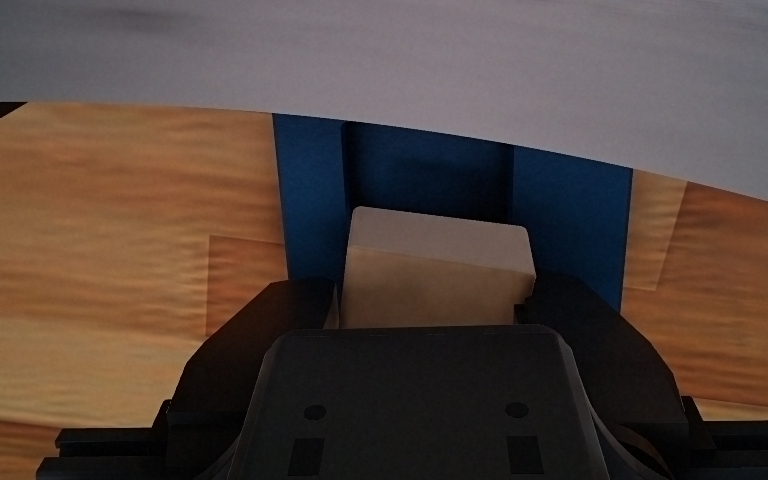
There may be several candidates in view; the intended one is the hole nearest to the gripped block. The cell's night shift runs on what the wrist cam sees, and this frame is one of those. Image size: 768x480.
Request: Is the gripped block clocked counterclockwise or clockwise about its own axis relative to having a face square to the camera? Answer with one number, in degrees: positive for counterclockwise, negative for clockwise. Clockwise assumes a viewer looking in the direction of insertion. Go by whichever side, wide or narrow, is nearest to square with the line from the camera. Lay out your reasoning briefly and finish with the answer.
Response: Across its leading end, its midline runs from (345, 275) to (511, 295)
Square to the camera, that would run from (345, 285) to (512, 285)
So it's rolled about 9° clockwise
Final answer: -9

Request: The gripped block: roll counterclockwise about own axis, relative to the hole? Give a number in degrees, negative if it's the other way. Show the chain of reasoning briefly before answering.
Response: Across its leading end, its midline runs from (345, 275) to (511, 295)
Matched to the hole, that would run from (345, 286) to (512, 284)
So it's rolled about 9° clockwise
Final answer: -9

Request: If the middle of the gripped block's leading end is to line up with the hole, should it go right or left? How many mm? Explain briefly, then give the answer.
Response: Leading end at (428, 285), hole at (428, 199)
Gap along the axis ≈ 14.7 mm
Pushed straight in, it lands at (427, 250)
Its miss has a component of 2.7 px left
Scale that way ≈ 5.25 px/mm
Offset = 2.7 / 5.25 = 0.5 mm
Final answer: 0.5 mm right

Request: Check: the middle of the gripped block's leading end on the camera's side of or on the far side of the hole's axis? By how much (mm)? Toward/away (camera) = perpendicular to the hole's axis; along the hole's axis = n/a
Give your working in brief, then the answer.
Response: Leading end at (428, 285), hole at (428, 199)
Gap along the axis ≈ 14.7 mm
Pushed straight in, it lands at (427, 250)
Its miss has a component of 50.1 px away from the camera
Scale that way ≈ 4.79 px/mm
Offset = 50.1 / 4.79 = 10.5 mm
Final answer: 10.5 mm to the far side

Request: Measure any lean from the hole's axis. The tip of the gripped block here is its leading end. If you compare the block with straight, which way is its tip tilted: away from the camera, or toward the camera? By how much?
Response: Toward the camera, 7 degrees

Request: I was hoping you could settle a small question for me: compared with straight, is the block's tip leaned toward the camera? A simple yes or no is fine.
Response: Yes
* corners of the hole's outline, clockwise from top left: (340, 121), (514, 116), (510, 272), (349, 275)
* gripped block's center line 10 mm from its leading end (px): (428, 319)
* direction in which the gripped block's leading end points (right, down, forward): [0.04, -0.52, 0.85]
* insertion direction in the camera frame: [0.03, -0.42, 0.91]
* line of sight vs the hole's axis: 22°
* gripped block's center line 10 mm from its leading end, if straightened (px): (429, 313)
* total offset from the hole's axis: 10.5 mm
